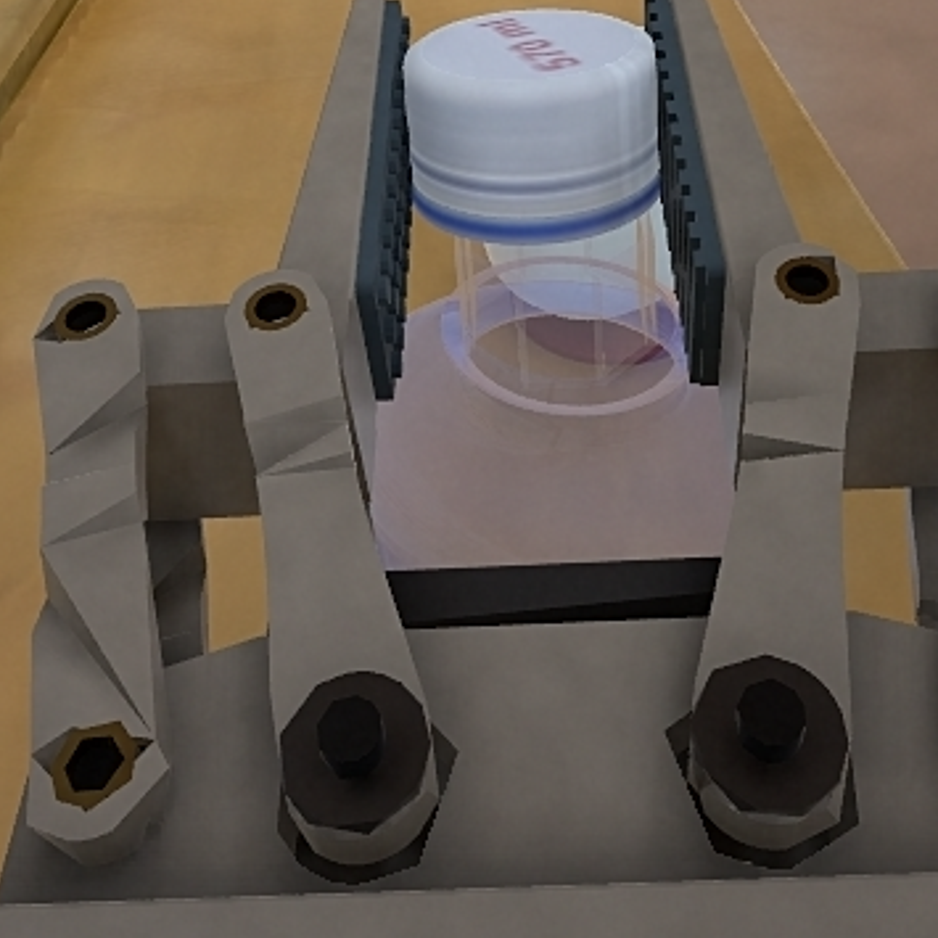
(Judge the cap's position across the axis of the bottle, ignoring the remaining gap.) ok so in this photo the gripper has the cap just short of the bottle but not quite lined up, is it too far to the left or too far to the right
too far to the left

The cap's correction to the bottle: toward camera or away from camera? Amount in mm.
Toward camera, 2.9 mm.

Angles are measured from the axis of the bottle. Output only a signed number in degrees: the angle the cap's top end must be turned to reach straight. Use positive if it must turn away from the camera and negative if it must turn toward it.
-7

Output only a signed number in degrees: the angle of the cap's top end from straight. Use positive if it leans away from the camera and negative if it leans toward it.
7
